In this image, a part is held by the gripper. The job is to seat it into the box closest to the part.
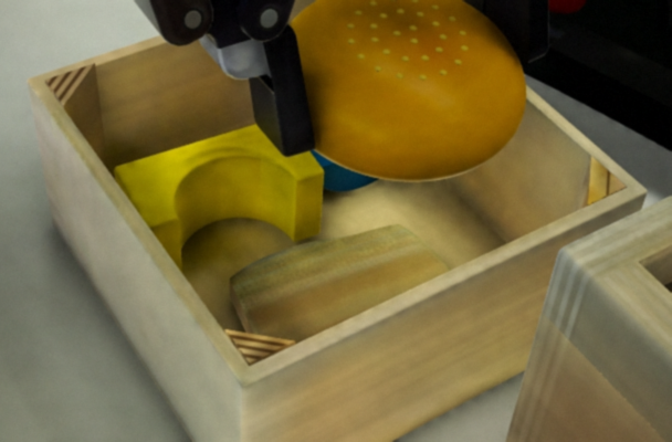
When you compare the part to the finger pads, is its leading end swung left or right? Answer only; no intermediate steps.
left

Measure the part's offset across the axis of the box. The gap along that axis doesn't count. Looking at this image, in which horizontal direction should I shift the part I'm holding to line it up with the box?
To the left.

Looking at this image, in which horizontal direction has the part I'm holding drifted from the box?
To the right.

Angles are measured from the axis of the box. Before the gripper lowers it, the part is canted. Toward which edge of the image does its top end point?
Right

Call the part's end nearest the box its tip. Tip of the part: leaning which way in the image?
Left

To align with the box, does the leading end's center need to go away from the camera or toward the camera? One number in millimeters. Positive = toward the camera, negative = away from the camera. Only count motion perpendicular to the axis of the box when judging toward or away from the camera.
3.0

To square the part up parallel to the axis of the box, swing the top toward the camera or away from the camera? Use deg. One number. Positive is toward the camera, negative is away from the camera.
-5
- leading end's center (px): (396, 91)
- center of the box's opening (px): (326, 132)
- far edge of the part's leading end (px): (402, 11)
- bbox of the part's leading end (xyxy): [273, 9, 517, 184]
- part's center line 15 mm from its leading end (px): (404, 52)
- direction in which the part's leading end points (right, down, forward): [-0.09, 0.63, 0.77]
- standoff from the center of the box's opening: 15.0 mm
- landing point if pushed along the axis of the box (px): (391, 131)
